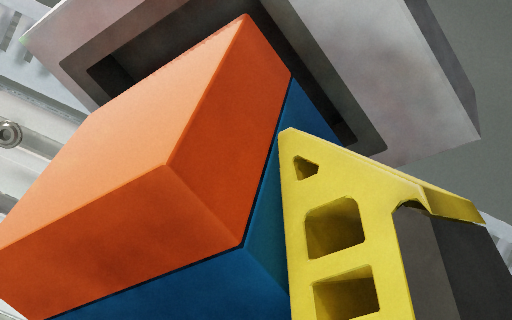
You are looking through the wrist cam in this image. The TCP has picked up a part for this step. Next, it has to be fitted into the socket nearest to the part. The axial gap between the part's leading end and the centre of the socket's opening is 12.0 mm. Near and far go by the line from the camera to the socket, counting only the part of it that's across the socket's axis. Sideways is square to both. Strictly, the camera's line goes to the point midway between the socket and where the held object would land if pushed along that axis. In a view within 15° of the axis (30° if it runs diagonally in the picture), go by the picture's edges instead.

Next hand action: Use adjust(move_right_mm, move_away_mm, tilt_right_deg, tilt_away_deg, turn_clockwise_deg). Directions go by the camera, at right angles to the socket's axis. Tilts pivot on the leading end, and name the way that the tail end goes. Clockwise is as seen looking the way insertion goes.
adjust(-6.5, -2.5, 0, 5, 1)
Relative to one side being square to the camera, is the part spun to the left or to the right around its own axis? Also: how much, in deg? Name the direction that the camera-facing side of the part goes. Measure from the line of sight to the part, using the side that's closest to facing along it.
right, 34°
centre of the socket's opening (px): (219, 105)
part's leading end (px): (227, 148)
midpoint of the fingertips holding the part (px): (196, 178)
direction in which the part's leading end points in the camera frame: [0.19, -0.60, 0.77]
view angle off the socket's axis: 40°
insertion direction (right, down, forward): [0.22, -0.66, 0.72]
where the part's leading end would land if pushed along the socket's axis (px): (238, 121)
